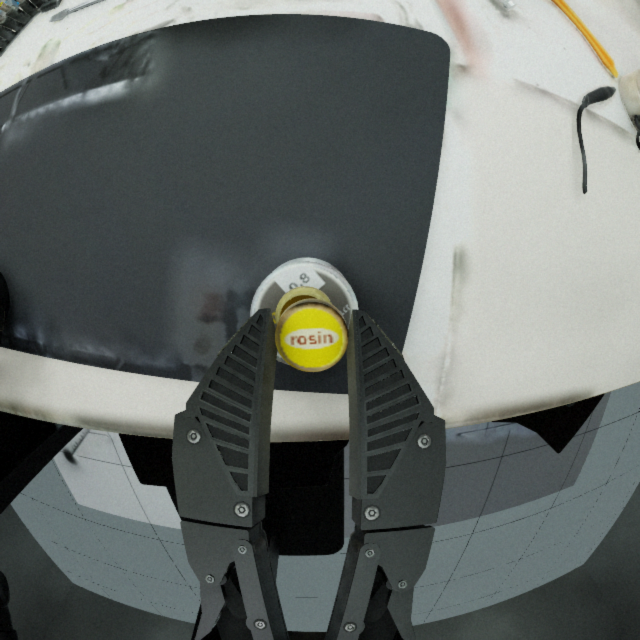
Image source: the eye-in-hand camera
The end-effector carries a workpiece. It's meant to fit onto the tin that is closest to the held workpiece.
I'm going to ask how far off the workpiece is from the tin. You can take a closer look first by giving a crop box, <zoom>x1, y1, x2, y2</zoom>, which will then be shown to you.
<zoom>250, 270, 380, 400</zoom>
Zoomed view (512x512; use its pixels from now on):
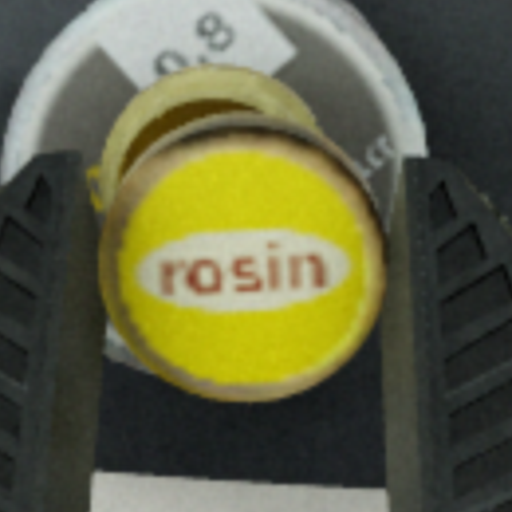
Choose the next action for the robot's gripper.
Move the workpiece 4 mm left and 1 mm toward the top of the picture. Then slide it straight on.
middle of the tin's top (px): (213,196)
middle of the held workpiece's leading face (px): (244,248)
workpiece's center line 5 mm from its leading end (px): (243,263)
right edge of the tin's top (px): (323,196)
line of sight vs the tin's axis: 15 deg
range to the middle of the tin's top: 15.1 cm
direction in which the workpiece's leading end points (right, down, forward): [0.00, -0.26, 0.96]
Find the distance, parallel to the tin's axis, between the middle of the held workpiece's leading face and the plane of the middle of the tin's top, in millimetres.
Can't tell exactly when looking along the axis: about 11 to 27 mm. A look from the side would help.
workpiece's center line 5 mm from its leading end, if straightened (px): (244,262)
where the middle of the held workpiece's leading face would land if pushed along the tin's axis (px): (246,201)
